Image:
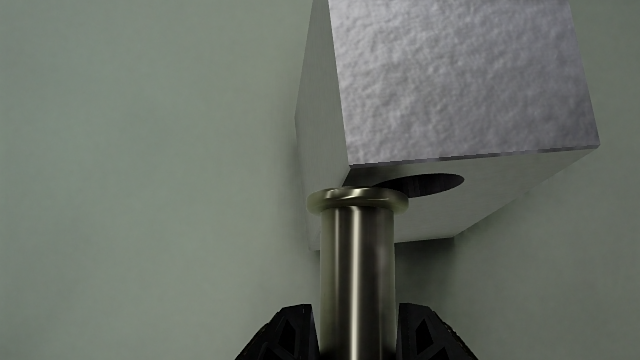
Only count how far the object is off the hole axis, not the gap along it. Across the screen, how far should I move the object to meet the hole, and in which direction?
11 mm to the right

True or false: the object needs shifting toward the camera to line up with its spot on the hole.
False

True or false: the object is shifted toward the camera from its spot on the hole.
True

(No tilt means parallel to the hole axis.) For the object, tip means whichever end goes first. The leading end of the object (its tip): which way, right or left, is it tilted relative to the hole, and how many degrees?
Right, 7°

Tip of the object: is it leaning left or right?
Right.

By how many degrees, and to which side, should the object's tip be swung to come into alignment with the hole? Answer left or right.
7 degrees, left
